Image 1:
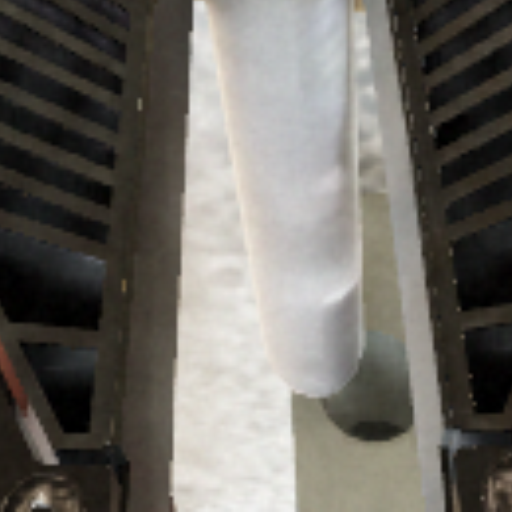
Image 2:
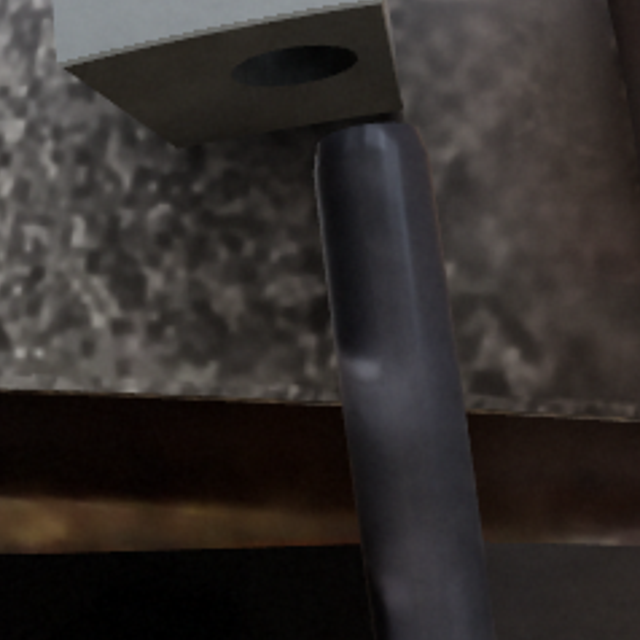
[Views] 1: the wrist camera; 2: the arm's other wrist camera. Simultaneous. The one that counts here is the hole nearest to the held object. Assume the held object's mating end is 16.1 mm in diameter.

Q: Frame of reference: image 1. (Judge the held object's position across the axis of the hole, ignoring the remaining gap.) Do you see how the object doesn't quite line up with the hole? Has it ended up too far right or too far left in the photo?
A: It's ended up too far left.
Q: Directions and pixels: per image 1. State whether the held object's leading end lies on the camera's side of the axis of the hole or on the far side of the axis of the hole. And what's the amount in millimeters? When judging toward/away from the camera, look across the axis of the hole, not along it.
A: 0 mm
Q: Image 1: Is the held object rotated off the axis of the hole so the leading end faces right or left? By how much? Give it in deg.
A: 0°
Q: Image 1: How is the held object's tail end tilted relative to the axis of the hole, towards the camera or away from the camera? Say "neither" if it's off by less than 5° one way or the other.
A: neither
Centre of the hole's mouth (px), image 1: (371,384)
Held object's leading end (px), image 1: (314,350)
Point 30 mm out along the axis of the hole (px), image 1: (366,284)
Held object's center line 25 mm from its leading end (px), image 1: (307,273)
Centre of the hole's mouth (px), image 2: (294,66)
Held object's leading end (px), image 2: (368,137)
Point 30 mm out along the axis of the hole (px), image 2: (322,275)
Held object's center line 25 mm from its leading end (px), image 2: (391,315)
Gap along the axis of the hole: 12 mm
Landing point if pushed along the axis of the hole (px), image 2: (357,56)
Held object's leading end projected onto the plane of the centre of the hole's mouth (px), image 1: (318,388)
